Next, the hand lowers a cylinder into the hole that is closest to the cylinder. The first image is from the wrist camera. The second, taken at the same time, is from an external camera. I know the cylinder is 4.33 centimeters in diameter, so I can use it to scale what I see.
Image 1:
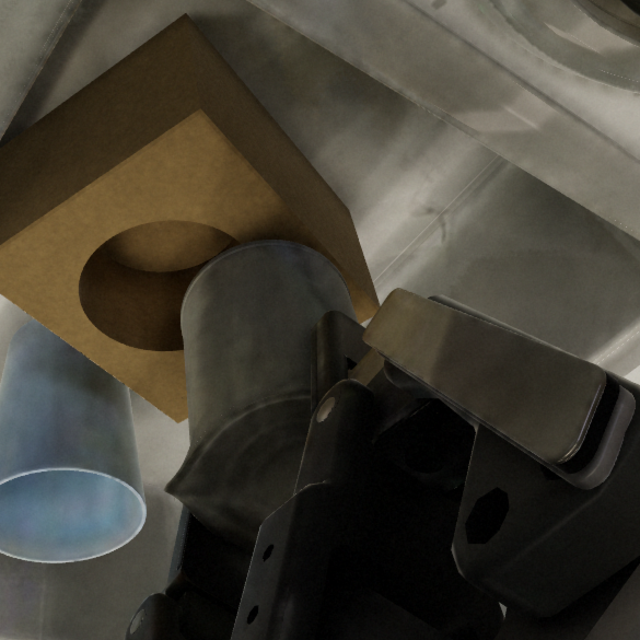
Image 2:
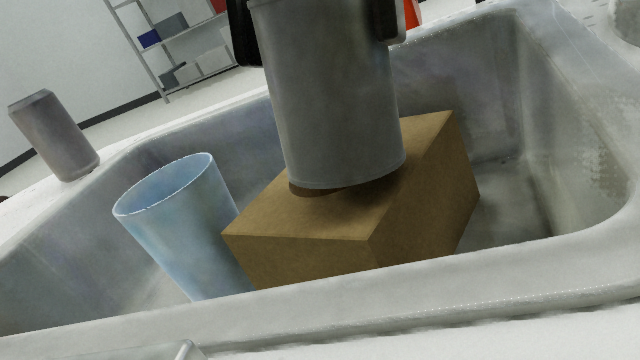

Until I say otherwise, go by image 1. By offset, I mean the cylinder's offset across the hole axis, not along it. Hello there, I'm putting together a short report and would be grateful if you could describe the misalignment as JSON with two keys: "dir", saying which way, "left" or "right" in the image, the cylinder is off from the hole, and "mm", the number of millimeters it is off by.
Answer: {"dir": "right", "mm": 23.4}

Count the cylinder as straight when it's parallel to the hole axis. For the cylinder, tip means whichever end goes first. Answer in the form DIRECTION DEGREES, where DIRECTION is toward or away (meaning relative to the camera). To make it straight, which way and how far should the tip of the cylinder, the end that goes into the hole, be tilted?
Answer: toward 14

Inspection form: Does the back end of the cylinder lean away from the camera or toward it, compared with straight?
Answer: The back end leans 14° toward the camera.

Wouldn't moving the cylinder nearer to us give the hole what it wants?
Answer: Yes

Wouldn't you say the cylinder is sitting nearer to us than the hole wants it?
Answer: No
